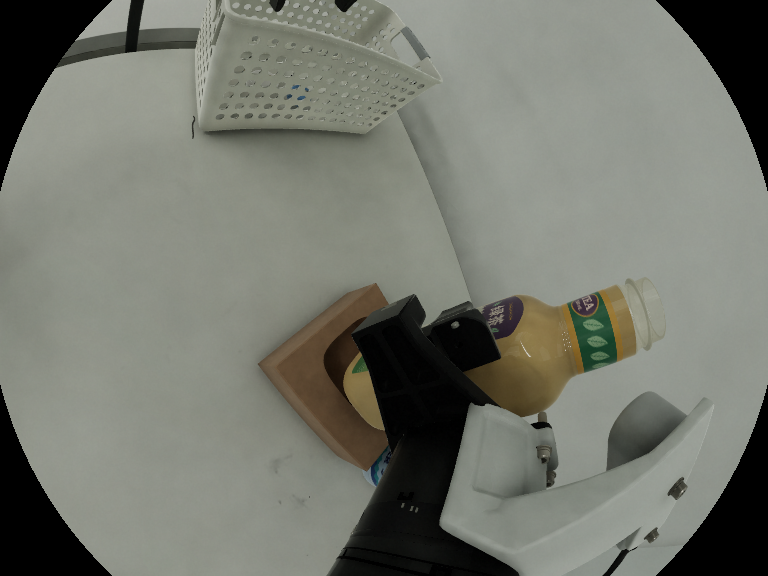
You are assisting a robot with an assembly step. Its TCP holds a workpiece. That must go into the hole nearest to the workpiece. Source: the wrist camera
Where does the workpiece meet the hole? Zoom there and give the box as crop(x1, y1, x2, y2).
crop(270, 156, 690, 576)
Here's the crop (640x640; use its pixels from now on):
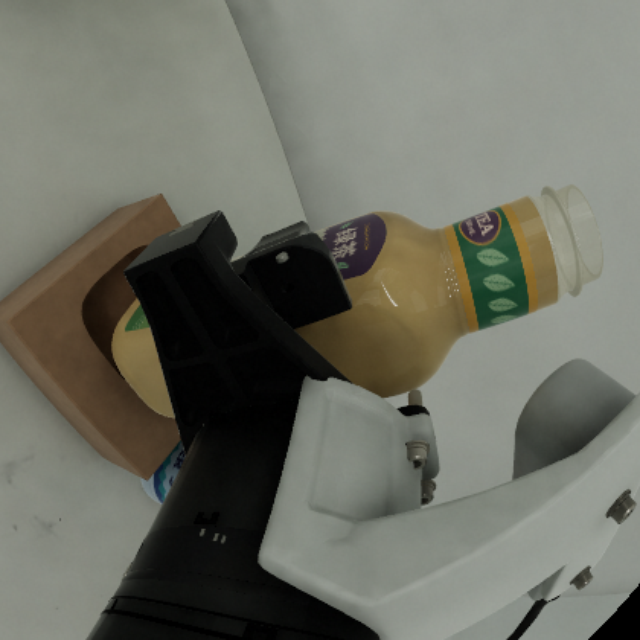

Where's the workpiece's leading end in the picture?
(158, 350)

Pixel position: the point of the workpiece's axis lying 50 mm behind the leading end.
(239, 336)

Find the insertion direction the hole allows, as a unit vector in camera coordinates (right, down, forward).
[-0.65, 0.20, 0.74]

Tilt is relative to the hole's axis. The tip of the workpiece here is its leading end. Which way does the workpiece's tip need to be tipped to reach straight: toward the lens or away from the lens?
Away from the lens, by 9°.

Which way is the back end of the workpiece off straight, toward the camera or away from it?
Away from the camera, by 9°.

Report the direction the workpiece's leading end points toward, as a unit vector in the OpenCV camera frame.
[-0.76, 0.33, 0.56]

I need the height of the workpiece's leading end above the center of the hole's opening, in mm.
9.4 mm

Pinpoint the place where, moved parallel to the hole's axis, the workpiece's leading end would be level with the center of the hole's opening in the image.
(147, 348)

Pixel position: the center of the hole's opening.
(146, 316)

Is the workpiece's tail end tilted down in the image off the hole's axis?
no

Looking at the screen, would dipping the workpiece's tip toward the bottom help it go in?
No

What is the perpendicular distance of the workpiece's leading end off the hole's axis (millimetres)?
18.1 mm
